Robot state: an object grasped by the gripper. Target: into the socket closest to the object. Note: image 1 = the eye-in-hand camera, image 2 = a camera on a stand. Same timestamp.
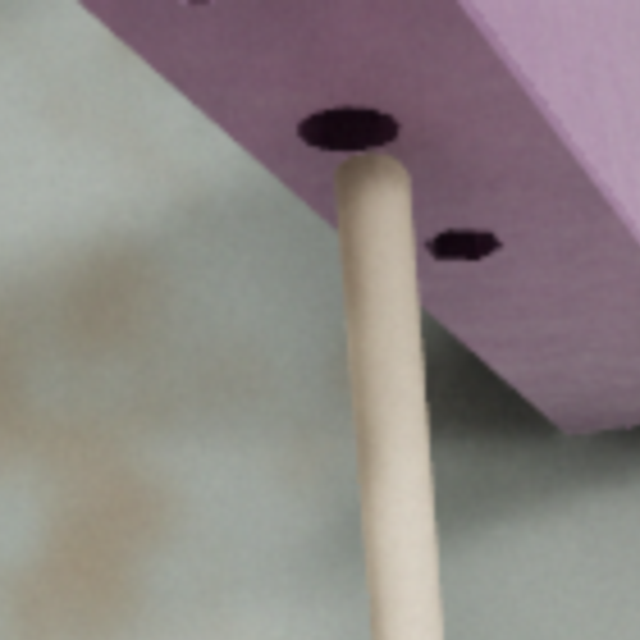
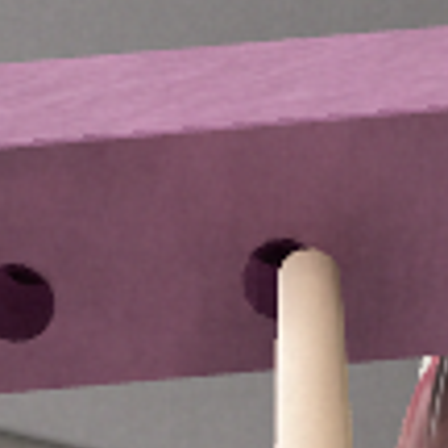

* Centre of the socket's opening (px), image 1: (348, 129)
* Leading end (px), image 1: (370, 165)
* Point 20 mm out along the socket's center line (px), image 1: (385, 519)
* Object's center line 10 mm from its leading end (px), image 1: (388, 359)
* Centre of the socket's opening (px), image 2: (282, 280)
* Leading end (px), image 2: (309, 277)
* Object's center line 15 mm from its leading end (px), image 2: (312, 346)
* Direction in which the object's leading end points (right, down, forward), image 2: [-0.04, -0.38, 0.92]
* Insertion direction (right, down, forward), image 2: [-0.05, -0.39, 0.92]
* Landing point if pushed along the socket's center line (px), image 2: (308, 272)
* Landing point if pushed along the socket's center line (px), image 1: (368, 141)
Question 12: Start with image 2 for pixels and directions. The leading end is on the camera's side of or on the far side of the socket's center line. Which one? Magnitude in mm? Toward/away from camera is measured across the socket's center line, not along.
0.4 mm to the camera's side
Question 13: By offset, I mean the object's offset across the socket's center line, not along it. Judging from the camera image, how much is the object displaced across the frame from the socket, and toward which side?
1.8 mm toward the right
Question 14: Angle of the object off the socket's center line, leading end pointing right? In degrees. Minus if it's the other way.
1
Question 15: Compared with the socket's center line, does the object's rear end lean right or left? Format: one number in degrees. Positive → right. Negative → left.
-1
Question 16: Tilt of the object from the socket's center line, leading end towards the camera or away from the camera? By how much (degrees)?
1° away
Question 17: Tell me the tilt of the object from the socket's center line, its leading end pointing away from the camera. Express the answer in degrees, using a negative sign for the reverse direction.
1
